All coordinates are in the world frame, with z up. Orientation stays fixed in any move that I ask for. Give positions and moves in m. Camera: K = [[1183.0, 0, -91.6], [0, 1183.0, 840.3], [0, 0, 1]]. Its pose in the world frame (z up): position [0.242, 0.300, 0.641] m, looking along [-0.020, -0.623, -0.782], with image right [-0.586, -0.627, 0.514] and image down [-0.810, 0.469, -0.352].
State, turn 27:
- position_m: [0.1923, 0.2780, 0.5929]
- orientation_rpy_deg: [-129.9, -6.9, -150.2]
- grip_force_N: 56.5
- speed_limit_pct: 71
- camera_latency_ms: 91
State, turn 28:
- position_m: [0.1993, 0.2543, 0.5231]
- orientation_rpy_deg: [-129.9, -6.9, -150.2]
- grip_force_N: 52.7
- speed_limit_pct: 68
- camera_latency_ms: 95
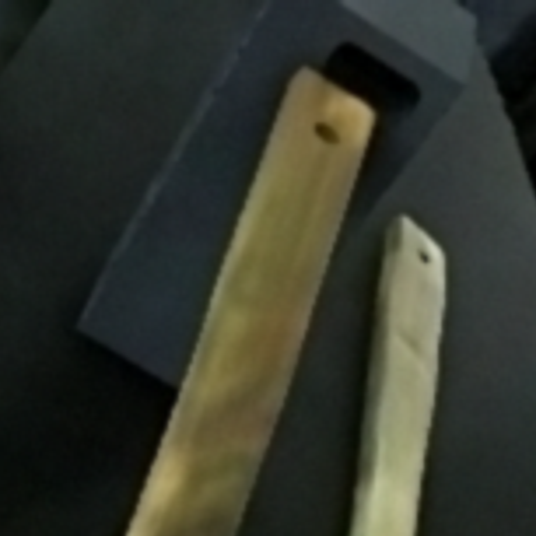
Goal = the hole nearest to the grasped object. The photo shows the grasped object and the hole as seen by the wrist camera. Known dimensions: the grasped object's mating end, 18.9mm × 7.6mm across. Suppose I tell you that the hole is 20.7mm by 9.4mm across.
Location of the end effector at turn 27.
[0.1923, 0.2780, 0.5929]

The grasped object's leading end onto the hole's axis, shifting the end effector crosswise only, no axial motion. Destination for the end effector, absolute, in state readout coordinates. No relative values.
[0.1953, 0.2524, 0.5281]
